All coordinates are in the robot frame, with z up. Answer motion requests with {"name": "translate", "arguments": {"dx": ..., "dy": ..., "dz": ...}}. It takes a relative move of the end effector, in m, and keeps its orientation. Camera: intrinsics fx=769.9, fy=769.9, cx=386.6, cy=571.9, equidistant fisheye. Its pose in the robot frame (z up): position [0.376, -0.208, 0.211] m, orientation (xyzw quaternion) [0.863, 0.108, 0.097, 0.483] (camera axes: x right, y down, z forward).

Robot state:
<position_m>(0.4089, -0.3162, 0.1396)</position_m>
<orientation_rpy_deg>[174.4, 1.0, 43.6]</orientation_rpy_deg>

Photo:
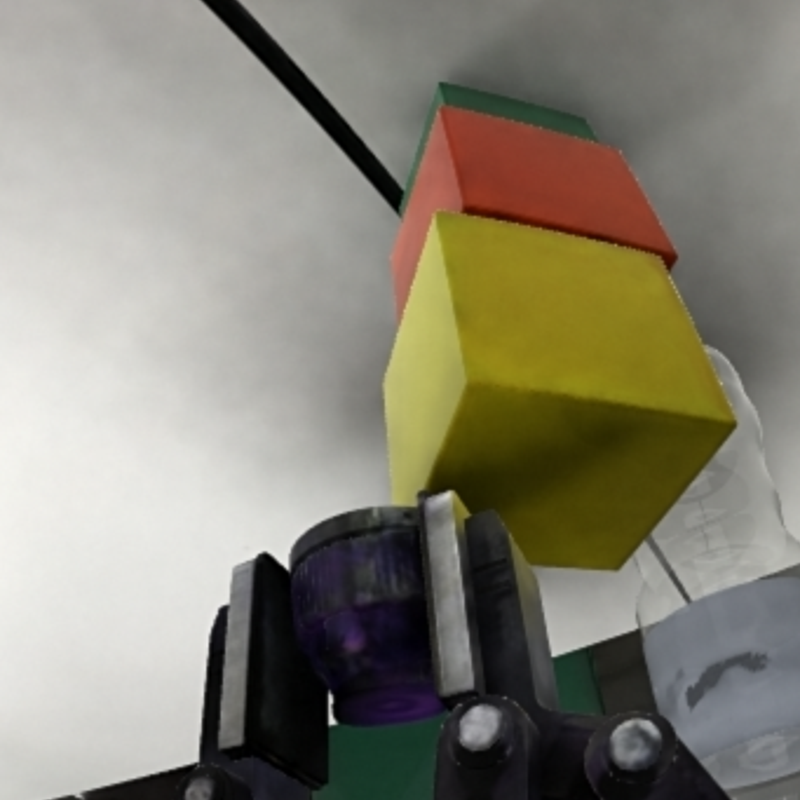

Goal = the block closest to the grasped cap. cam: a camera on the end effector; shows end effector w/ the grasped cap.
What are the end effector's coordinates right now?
(0.4089, -0.3162, 0.1396)
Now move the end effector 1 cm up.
{"name": "translate", "arguments": {"dx": 0.0000, "dy": 0.0000, "dz": 0.0100}}
